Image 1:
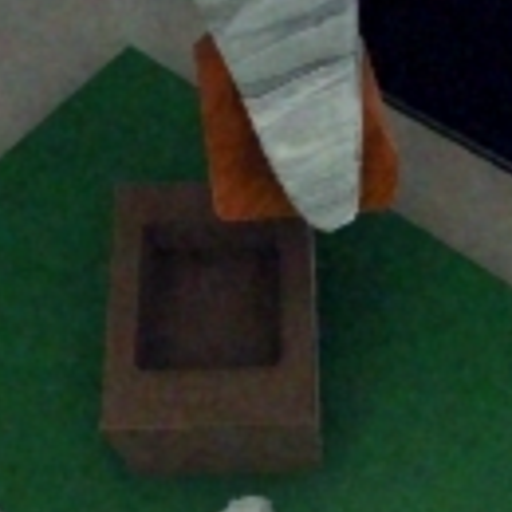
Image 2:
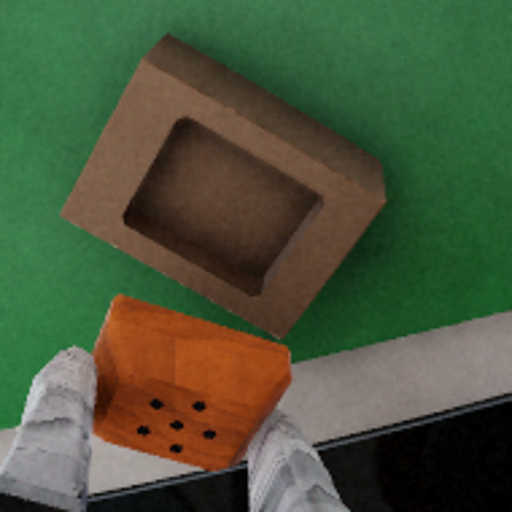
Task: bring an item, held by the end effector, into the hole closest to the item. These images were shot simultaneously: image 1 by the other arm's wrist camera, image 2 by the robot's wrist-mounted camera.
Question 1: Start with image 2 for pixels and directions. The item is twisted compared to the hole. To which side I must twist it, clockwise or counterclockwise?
Clockwise

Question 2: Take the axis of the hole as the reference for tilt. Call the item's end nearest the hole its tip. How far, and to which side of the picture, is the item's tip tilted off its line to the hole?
9° to the left

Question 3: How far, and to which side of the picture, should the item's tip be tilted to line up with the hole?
9° to the right

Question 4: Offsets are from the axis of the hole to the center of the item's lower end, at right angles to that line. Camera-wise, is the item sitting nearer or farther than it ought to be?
farther

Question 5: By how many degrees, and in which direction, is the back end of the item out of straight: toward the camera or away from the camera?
5°, away from the camera
